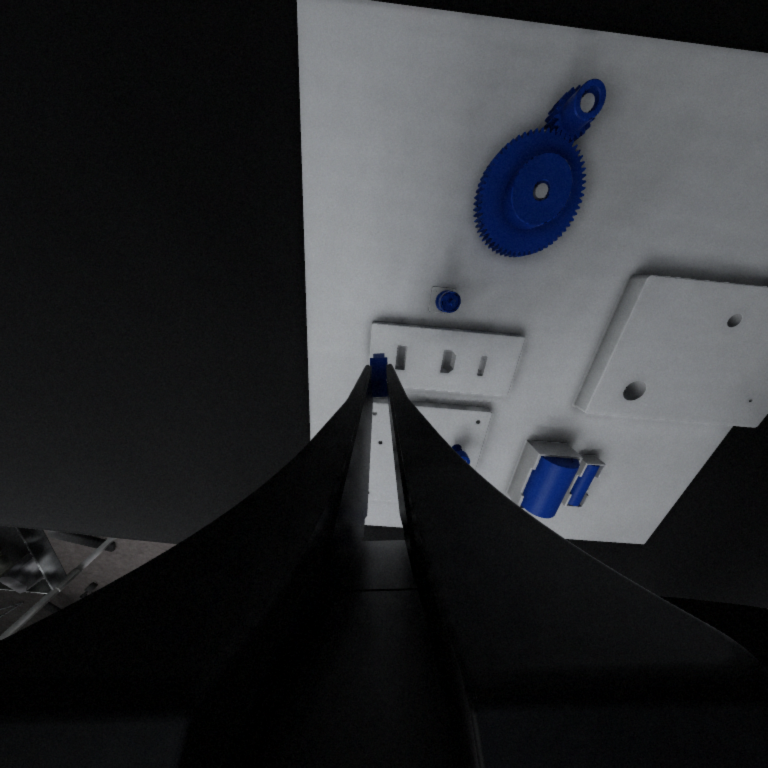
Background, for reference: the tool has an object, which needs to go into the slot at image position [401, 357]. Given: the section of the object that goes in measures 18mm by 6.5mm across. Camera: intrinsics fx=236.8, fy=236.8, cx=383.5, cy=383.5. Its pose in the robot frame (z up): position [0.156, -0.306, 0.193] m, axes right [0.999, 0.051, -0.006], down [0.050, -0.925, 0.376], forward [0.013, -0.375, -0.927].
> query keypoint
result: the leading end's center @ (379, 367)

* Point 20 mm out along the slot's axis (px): (403, 365)
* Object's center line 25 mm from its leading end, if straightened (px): (378, 382)

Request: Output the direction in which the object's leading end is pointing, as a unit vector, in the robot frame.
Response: [-0.03, 0.12, -0.99]

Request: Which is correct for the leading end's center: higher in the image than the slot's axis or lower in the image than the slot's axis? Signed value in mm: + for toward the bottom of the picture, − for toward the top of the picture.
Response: -6.1

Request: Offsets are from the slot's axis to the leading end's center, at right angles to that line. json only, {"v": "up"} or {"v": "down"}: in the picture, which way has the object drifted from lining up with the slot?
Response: {"v": "up"}
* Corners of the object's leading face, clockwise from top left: (373, 353), (384, 353), (385, 380), (375, 380)
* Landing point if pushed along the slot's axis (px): (381, 350)

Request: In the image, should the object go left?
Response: No

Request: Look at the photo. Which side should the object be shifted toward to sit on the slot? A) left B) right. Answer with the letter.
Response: B
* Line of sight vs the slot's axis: 16 degrees

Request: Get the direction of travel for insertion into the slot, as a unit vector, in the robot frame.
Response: [0.00, 0.00, -1.00]

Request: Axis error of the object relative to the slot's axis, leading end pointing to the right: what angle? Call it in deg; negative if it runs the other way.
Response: -1

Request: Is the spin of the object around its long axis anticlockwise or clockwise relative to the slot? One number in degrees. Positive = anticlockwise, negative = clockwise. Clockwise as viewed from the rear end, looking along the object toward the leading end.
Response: 8

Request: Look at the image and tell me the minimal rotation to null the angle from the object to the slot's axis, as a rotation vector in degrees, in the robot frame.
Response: [-7, -2, 0]

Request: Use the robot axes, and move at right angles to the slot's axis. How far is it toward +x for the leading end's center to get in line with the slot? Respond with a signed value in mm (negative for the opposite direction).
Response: 16.0
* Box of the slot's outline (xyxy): [395, 345, 407, 370]

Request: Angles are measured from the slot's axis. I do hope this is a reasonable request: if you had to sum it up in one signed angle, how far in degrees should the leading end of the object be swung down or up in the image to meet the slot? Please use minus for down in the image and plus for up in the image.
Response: -7°

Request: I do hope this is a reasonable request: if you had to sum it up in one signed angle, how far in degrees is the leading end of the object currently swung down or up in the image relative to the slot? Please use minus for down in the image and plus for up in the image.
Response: +7°
